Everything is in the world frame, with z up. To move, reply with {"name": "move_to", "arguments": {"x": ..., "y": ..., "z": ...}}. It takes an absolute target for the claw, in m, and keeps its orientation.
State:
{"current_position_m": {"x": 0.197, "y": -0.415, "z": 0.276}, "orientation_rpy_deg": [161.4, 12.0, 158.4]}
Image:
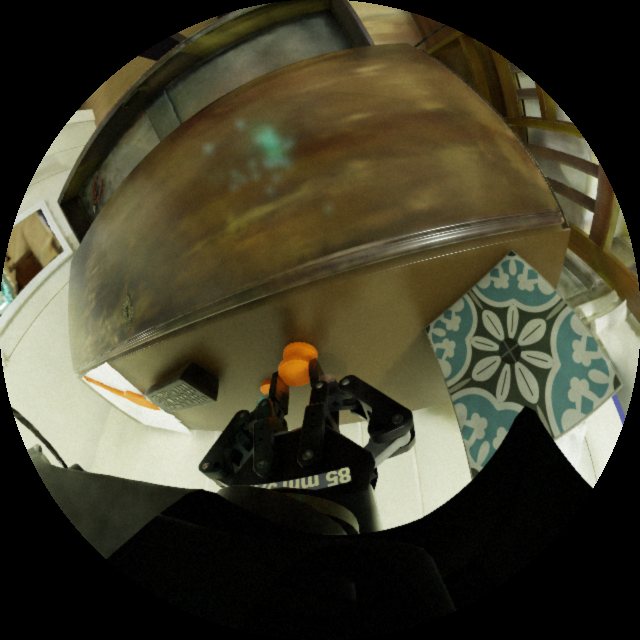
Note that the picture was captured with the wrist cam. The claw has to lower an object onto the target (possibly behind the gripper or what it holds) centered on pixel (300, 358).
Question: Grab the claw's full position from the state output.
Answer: {"x": 0.197, "y": -0.415, "z": 0.276}
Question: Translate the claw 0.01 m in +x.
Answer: {"name": "move_to", "arguments": {"x": 0.207, "y": -0.415, "z": 0.276}}
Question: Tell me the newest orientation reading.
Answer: [161.4, 12.0, 158.4]
